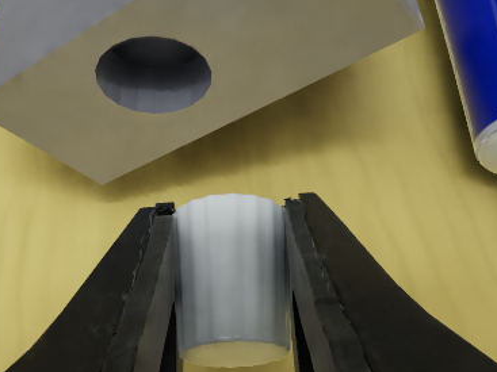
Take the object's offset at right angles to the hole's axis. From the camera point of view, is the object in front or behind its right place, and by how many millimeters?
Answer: In front, 1.5 mm

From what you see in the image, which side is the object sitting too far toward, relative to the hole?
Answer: The right

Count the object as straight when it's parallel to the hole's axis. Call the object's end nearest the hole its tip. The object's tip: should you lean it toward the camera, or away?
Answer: away

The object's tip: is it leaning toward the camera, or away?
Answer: toward
